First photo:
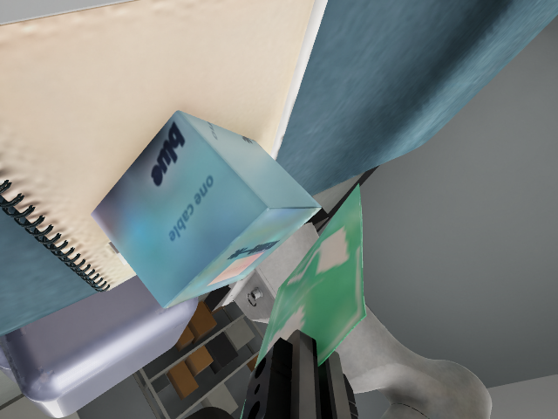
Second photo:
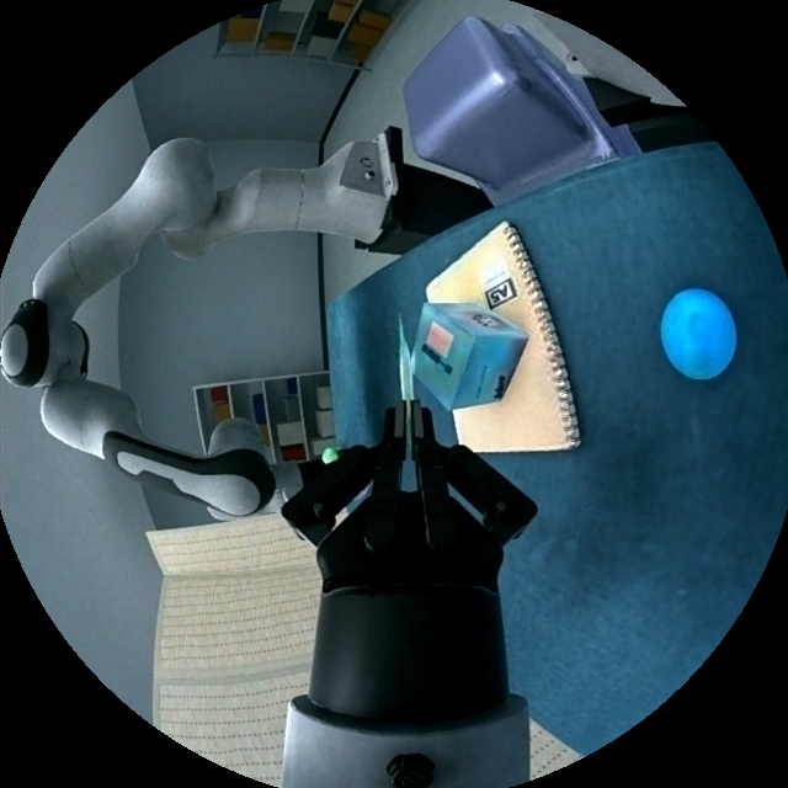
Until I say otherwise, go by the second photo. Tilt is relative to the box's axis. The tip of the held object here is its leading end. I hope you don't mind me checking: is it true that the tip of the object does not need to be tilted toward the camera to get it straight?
Yes
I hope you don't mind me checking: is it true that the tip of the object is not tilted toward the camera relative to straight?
No
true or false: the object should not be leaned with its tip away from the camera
false
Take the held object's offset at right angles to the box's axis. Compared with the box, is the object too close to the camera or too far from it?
Too close
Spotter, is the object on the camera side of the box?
Yes
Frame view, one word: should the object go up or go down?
up
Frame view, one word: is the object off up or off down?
down
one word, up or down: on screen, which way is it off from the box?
down
